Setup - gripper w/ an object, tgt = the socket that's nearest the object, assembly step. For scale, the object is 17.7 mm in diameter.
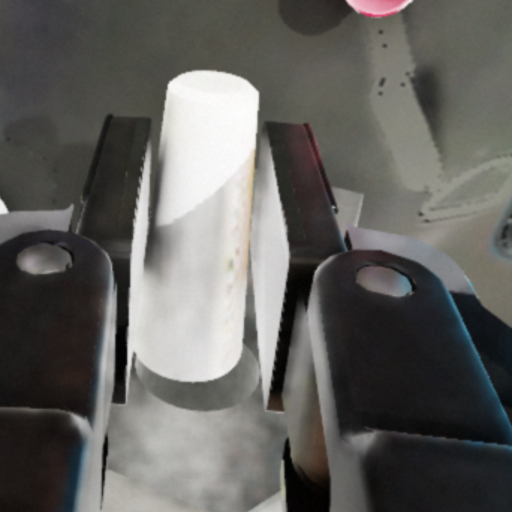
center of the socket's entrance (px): (197, 365)
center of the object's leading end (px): (186, 345)
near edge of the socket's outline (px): (193, 410)
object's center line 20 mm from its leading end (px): (197, 239)
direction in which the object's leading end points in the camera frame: [-0.07, 0.90, 0.42]
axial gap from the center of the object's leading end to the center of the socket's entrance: 5.8 mm
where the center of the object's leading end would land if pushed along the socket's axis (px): (183, 372)
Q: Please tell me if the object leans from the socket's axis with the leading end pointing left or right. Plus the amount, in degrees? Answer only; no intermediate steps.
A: 0.3° left
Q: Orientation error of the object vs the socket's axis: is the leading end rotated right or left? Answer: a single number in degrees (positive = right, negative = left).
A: -0.3
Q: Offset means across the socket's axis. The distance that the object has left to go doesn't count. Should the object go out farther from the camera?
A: Yes
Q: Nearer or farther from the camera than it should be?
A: nearer
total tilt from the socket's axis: 0.5°
